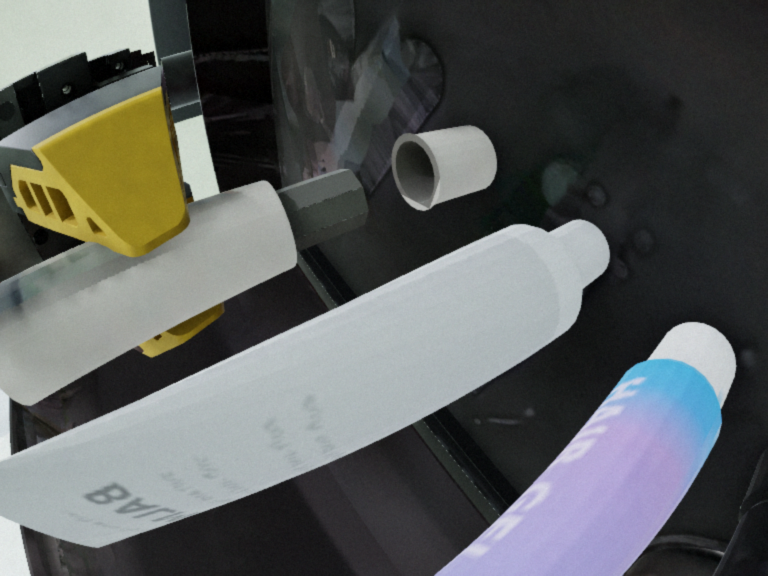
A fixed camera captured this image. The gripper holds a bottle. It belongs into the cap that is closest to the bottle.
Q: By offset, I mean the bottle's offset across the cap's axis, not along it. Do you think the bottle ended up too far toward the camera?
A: No
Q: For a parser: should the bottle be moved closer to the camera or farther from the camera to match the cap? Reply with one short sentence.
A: It should be moved closer to the camera.
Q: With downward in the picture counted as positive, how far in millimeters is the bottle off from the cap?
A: +1.7 mm
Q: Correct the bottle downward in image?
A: No
